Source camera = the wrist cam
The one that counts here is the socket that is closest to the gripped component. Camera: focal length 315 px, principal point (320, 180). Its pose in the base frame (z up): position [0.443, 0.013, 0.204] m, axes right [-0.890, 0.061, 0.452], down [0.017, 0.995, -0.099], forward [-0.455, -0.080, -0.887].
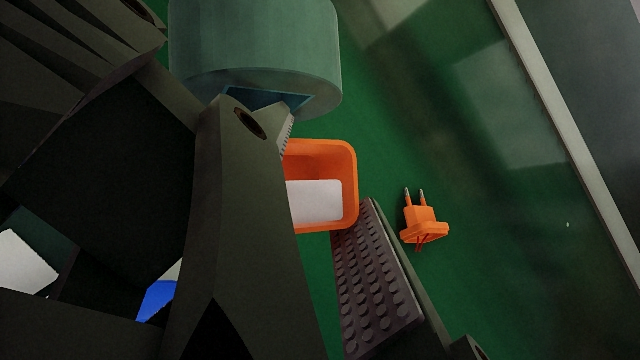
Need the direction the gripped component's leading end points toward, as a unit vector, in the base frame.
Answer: [0.00, -1.00, 0.04]

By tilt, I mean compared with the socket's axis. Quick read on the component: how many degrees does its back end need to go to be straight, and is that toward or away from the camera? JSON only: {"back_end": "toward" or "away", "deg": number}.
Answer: {"back_end": "toward", "deg": 2}

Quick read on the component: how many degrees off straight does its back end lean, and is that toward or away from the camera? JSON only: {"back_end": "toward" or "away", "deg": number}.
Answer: {"back_end": "away", "deg": 2}

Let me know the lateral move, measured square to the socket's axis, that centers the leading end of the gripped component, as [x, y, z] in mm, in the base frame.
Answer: [9.7, 0.0, -18.1]

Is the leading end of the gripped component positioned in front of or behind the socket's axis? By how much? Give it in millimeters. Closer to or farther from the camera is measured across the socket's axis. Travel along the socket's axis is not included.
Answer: In front, 14 mm

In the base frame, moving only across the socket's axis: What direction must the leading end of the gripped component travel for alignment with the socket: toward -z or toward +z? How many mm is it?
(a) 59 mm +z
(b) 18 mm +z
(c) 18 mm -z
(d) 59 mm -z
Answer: c

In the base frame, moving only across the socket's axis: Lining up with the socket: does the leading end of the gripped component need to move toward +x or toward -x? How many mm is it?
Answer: +x, 10 mm

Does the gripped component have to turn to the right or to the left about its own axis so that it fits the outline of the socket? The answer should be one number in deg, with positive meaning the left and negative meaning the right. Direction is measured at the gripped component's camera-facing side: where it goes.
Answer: -2

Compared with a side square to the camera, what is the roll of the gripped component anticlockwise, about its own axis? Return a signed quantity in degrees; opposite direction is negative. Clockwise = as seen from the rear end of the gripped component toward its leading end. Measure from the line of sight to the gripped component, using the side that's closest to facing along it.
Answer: -22
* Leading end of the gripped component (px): (299, 146)
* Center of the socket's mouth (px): (260, 104)
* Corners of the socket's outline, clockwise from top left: (229, 86), (310, 96), (283, 117), (215, 112)
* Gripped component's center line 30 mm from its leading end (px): (302, 220)
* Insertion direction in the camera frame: [-0.06, -0.99, 0.08]
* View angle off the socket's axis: 72 deg
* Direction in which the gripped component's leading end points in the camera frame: [-0.05, -1.00, 0.05]

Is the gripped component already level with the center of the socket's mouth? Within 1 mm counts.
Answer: No
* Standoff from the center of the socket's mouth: 22 mm
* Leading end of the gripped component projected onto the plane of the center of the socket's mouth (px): (296, 93)
